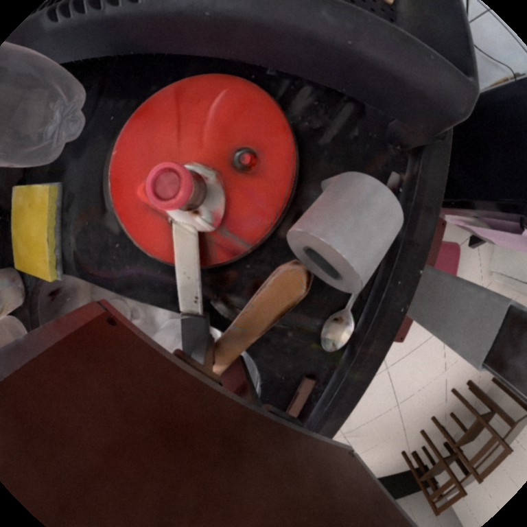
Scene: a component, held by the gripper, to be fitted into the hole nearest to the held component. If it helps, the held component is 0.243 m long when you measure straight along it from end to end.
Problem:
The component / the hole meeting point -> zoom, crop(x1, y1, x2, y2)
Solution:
crop(190, 200, 360, 370)
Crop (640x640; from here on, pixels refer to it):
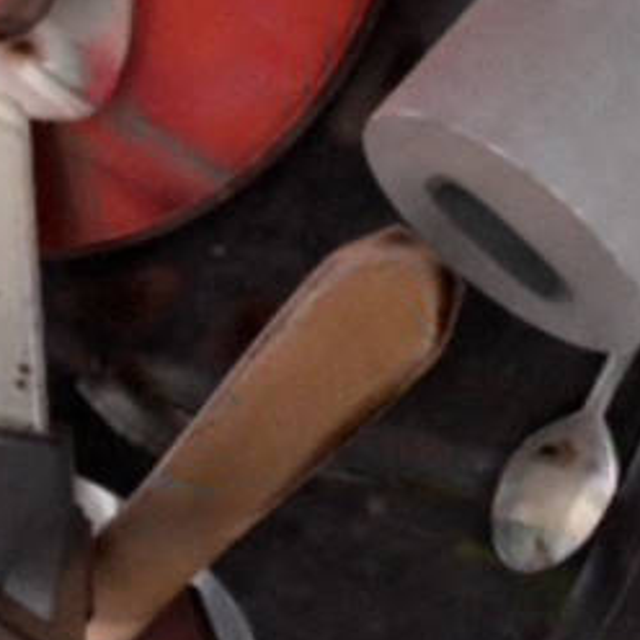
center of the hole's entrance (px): (498, 241)
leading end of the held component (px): (433, 250)
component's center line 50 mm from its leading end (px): (251, 447)
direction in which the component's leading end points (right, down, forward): [0.67, -0.74, -0.07]
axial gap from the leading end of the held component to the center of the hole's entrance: 5.6 mm
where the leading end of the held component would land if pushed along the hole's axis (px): (452, 228)
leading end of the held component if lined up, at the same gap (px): (479, 265)
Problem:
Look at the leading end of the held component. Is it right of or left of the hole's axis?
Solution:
left
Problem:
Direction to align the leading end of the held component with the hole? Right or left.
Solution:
right
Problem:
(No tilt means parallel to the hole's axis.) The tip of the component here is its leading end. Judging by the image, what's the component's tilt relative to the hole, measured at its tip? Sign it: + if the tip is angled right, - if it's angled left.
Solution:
3°
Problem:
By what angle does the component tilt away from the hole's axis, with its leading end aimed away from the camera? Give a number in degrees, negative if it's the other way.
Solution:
-14
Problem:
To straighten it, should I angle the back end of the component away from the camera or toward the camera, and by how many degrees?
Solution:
Toward the camera, 14 degrees
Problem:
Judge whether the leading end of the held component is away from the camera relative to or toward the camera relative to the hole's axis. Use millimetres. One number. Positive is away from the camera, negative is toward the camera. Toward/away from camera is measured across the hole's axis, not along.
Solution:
+10.8
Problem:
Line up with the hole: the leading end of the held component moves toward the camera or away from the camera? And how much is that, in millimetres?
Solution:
toward, 10.8 mm
